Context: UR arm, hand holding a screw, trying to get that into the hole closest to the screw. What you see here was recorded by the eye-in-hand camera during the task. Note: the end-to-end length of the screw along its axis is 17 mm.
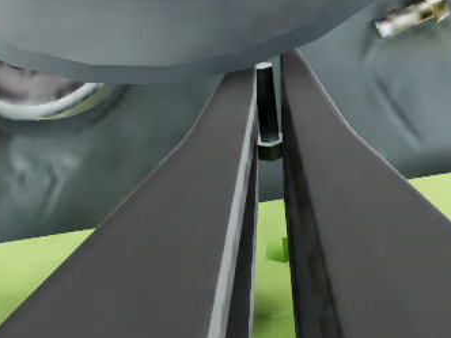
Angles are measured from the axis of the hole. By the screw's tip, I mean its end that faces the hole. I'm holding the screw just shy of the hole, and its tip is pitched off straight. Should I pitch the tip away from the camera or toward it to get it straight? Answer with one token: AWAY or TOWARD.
AWAY

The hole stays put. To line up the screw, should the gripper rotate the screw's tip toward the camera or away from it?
Rotate the tip 5° away from the camera.

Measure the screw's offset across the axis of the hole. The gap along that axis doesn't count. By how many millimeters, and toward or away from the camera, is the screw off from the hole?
1 mm toward the camera.

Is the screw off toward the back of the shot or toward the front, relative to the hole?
Toward the front

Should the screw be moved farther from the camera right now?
Yes
